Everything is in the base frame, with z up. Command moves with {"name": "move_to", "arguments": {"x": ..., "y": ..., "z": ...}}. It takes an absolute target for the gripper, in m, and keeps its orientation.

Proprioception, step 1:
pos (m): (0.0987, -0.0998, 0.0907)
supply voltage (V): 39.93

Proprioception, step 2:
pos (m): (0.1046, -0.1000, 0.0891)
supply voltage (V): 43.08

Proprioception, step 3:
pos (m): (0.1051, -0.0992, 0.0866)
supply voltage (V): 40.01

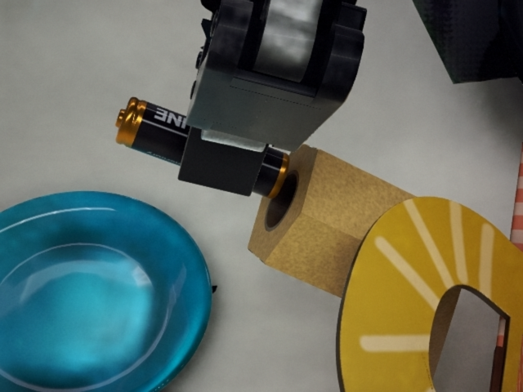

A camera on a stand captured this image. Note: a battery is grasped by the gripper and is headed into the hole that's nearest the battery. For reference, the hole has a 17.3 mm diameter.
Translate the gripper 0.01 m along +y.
{"name": "move_to", "arguments": {"x": 0.1051, "y": -0.0892, "z": 0.0866}}

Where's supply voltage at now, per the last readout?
40.01 V

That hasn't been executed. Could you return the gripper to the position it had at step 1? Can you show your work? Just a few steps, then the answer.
Now at (0.1051, -0.0992, 0.0866)
Move by (-0.0064, -0.0006, 0.0041)
x: 0.1051 - 0.0064 = 0.0987
y: -0.0992 - 0.0006 = -0.0998
z: 0.0866 + 0.0041 = 0.0907
So: {"name": "move_to", "arguments": {"x": 0.0987, "y": -0.0998, "z": 0.0907}}
